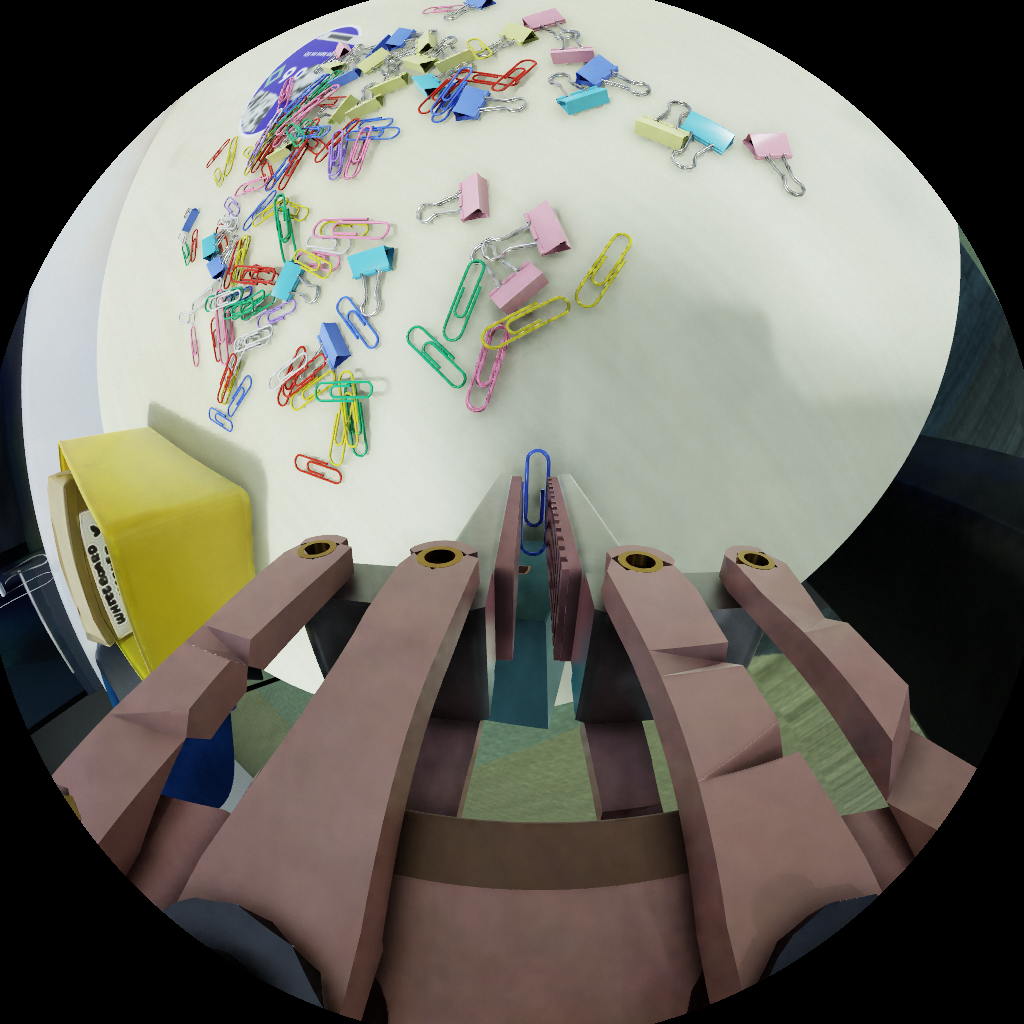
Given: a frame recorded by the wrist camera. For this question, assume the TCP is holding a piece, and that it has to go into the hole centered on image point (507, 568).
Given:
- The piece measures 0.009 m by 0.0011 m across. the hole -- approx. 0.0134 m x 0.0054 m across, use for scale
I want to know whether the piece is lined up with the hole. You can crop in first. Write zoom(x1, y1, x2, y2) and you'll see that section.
zoom(460, 450, 610, 600)
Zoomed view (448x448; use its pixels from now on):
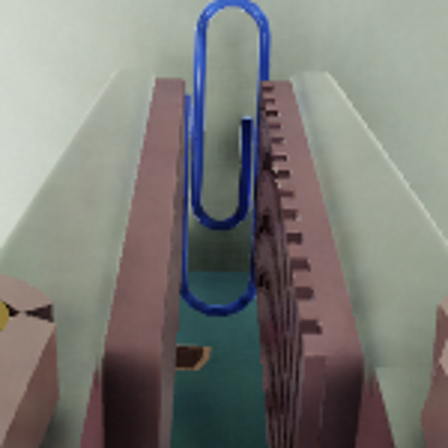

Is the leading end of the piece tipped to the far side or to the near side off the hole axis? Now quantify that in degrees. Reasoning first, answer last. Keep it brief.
Leading end at [216, 316]
30 mm back along its center line: [225, 32]
If it were straight, that would be at [201, 32]
The difference has a component of 0.6 px to the near side
At about 1.41 px/mm, that's 0.6 / 1.41 = 0.4 mm
Its tail end leans asin(0.4 / 30) = 1° that way, so its leading end points to the far side
Answer: Far side, 1 deg

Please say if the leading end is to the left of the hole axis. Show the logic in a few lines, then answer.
Leading end at [216, 316], hole at [141, 355]
Gap along the axis ≈ 4.1 mm
Pushed straight in, it lands at [218, 351]
Its miss has a component of 77.0 px right
Scale that way ≈ 9.35 px/mm
Offset = 77.0 / 9.35 = 8.2 mm
Answer: No

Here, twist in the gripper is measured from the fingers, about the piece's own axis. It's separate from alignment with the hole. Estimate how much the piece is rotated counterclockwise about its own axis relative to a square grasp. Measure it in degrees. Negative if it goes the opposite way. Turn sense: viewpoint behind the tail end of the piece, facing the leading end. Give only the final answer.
-3
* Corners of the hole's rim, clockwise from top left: [90, 341], [208, 347], [196, 369], [74, 362]
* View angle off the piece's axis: 67 deg
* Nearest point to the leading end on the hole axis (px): [138, 319]
